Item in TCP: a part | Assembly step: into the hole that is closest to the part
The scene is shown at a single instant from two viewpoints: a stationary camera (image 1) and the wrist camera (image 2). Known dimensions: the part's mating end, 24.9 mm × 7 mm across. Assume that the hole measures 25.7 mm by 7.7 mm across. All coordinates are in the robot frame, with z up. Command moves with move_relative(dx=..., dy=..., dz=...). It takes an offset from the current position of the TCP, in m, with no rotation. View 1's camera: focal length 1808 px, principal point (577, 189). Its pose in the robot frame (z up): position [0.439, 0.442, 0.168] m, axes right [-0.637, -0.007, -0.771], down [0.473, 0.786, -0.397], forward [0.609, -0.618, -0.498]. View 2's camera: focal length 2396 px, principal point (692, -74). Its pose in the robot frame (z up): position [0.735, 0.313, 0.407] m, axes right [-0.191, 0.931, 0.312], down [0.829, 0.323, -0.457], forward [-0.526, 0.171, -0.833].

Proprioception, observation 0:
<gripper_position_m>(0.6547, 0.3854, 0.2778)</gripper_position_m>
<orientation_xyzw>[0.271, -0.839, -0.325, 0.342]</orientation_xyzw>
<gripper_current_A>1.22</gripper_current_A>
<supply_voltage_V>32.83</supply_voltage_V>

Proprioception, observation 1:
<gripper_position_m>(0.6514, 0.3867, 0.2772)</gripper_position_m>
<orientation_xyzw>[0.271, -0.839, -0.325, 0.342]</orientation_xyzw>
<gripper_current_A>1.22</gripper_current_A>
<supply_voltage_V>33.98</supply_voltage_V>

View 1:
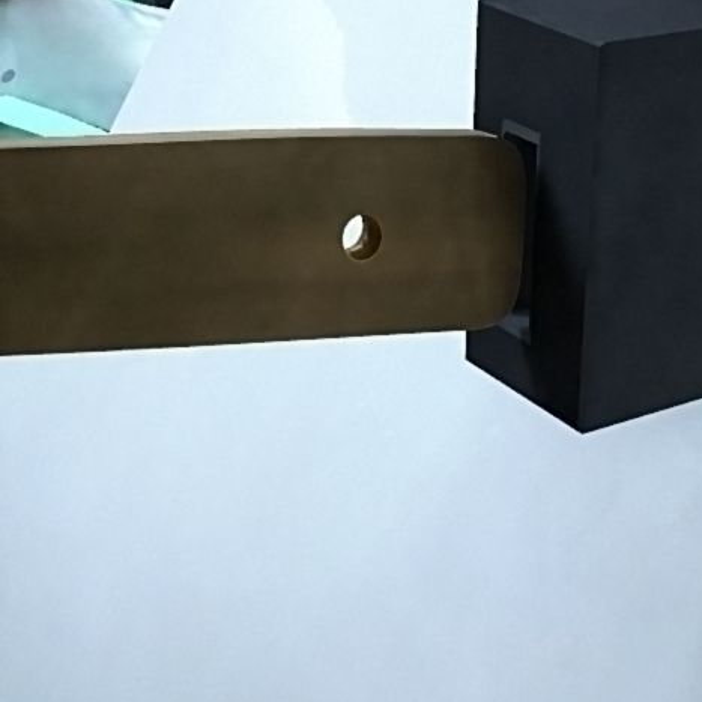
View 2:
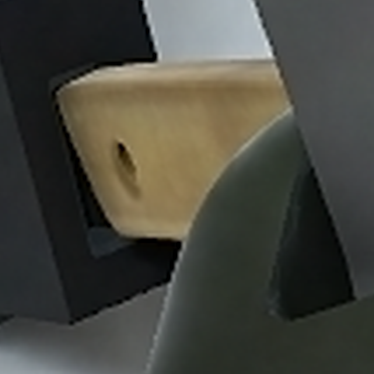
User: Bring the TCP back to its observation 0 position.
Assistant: move_relative(dx=0.0033, dy=-0.0013, dz=0.0006)
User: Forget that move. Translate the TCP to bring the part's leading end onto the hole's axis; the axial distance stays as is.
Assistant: move_relative(dx=0.0011, dy=0.0000, dz=-0.0003)
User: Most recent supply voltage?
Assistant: 33.98 V
